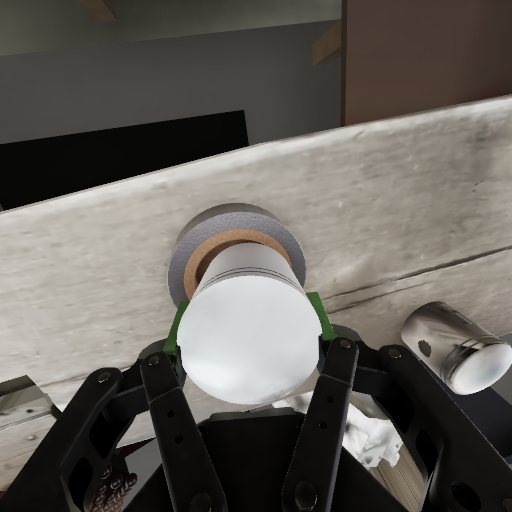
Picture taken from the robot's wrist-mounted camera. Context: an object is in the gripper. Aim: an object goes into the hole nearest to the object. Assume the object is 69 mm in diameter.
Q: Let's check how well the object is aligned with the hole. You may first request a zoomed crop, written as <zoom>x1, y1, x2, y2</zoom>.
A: <zoom>130, 220, 360, 450</zoom>
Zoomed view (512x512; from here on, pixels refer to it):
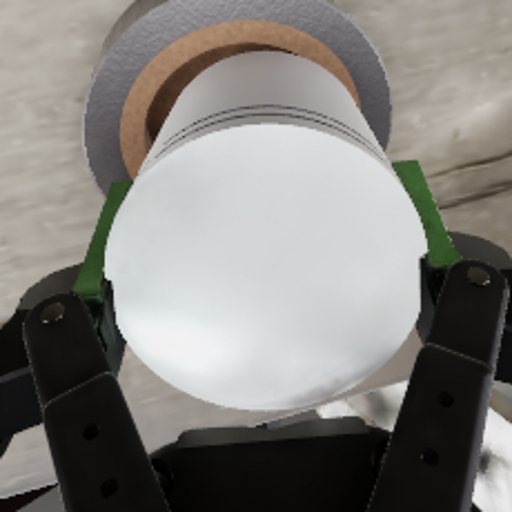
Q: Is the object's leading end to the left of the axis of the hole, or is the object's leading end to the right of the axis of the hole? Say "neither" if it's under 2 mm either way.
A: Right
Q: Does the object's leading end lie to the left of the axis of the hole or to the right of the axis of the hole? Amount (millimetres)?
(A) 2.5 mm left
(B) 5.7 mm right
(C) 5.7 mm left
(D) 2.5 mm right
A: B
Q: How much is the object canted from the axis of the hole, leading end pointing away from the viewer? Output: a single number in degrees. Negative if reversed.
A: 12
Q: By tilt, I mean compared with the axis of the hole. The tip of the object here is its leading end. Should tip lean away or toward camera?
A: toward
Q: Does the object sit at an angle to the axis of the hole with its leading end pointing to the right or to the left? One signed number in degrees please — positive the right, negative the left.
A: 6
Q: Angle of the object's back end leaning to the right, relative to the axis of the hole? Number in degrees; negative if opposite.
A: -6
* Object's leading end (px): (265,149)
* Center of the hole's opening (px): (244,135)
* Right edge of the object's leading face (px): (364,126)
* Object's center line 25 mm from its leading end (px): (266,180)
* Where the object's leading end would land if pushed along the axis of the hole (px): (261,135)
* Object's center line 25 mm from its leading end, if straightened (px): (278,193)
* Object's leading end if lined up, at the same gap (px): (248,149)
